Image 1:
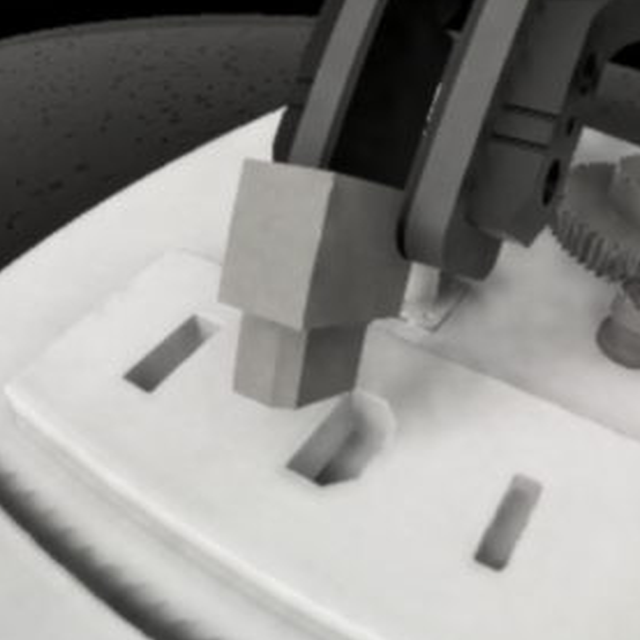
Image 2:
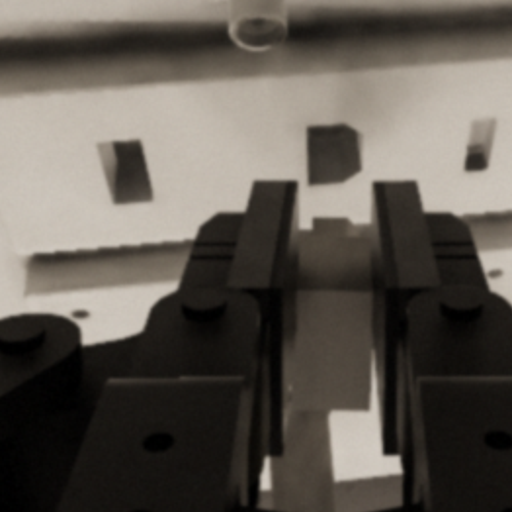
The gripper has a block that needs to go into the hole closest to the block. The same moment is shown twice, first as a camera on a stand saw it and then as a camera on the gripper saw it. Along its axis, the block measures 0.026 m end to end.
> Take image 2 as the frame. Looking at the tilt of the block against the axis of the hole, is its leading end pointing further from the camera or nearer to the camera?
further
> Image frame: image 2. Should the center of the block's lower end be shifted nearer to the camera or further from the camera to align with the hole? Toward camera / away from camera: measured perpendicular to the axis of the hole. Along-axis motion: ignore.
nearer
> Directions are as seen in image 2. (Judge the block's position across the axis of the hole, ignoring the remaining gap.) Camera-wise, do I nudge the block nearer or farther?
nearer
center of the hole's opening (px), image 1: [347, 437]
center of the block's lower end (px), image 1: [300, 388]
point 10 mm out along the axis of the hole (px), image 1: [345, 392]
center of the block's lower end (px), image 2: [334, 260]
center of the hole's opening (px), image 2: [335, 155]
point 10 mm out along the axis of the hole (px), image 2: [340, 203]
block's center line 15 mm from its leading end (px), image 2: [333, 310]
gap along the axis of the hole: 17 mm
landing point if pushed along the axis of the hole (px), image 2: [326, 179]
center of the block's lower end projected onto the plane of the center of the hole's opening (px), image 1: [310, 467]
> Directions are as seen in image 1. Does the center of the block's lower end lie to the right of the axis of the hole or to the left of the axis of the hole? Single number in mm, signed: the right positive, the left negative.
-6
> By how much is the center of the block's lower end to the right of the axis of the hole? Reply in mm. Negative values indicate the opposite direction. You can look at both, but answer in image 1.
-6
